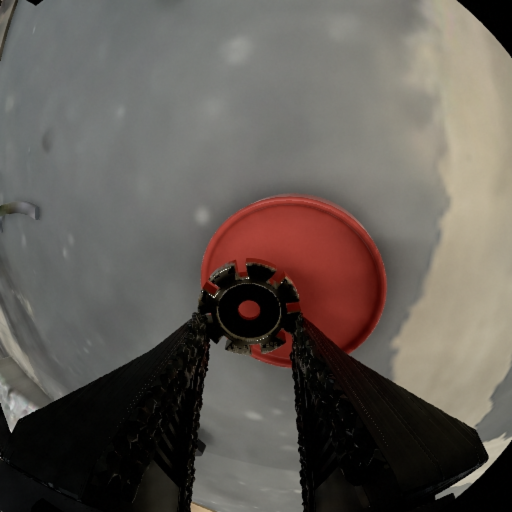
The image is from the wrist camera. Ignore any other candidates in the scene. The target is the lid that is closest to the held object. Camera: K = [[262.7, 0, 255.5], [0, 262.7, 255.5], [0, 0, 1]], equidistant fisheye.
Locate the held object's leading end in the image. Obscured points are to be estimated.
(249,304)
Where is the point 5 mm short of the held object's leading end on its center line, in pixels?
(249,310)
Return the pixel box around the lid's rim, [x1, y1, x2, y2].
[204, 204, 381, 365]
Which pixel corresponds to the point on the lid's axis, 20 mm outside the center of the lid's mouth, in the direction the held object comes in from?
(282,318)
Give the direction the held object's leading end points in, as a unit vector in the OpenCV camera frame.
[0.01, -0.26, 0.97]
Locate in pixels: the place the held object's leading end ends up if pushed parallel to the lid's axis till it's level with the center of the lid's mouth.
(265,278)
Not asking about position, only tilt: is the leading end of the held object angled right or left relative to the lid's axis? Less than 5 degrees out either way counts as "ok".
left
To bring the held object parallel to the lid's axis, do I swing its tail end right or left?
left
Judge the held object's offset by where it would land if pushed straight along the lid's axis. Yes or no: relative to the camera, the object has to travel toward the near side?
No
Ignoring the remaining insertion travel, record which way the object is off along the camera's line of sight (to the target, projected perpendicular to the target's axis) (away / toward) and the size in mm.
Toward, 3.9 mm
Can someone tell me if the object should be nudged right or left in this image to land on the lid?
It should be nudged right.
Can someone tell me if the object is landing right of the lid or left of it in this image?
It's landing left of it.
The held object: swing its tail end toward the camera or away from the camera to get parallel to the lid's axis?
away
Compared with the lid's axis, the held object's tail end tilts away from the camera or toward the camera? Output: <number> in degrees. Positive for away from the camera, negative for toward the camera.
-9
